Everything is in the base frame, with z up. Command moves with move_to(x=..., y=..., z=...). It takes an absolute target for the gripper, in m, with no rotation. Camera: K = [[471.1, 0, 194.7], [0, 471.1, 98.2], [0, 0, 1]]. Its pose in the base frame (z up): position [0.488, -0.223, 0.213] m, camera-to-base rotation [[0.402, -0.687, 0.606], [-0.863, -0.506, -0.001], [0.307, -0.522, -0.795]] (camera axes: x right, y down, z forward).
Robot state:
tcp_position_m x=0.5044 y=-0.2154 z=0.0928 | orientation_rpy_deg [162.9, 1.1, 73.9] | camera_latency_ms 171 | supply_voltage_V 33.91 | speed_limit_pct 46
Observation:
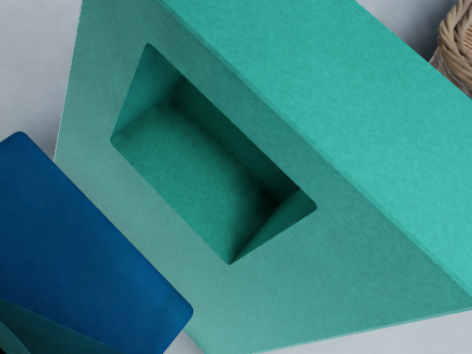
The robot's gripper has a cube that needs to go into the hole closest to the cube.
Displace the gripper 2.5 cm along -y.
move_to(x=0.5044, y=-0.2404, z=0.0928)
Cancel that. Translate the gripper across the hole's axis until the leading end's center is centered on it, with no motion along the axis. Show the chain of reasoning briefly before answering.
Now at x=0.5044 y=-0.2154 z=0.0928
Move by x=-0.0009 y=-0.0029 z=0.0050
x: 0.5044 - 0.0009 = 0.5035
y: -0.2154 - 0.0029 = -0.2183
z: 0.0928 + 0.0050 = 0.0978
Answer: move_to(x=0.5035, y=-0.2183, z=0.0978)
